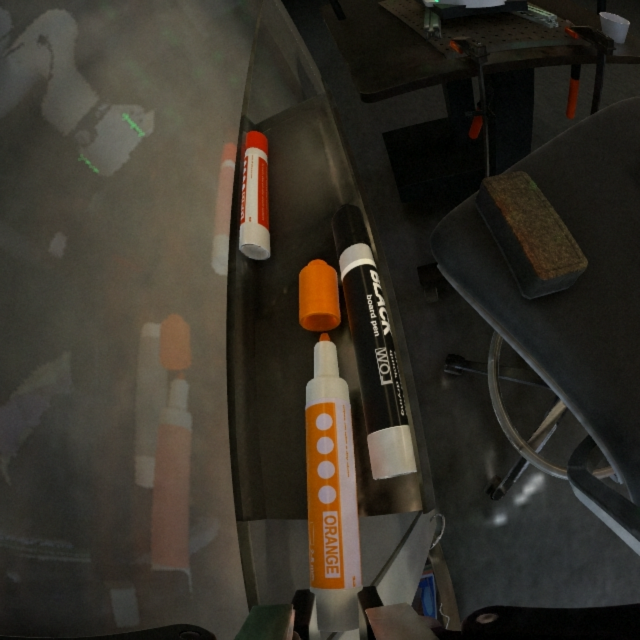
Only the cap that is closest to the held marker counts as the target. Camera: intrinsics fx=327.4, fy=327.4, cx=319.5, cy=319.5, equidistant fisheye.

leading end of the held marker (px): [324, 334]
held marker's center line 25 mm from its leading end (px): [326, 384]
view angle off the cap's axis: 62 degrees
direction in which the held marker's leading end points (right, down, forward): [-0.02, -0.78, 0.62]
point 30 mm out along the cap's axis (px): [321, 389]
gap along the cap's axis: 3 mm
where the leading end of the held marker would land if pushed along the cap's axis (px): [324, 327]
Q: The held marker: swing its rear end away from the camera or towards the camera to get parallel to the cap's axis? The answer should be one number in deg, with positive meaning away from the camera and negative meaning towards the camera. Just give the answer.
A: 10
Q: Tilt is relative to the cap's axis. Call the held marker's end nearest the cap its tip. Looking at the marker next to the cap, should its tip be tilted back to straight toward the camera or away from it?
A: Its tip should be tilted back toward the camera.
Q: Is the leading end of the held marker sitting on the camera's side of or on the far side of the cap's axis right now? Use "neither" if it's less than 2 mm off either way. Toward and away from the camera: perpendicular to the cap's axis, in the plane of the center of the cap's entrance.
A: far side
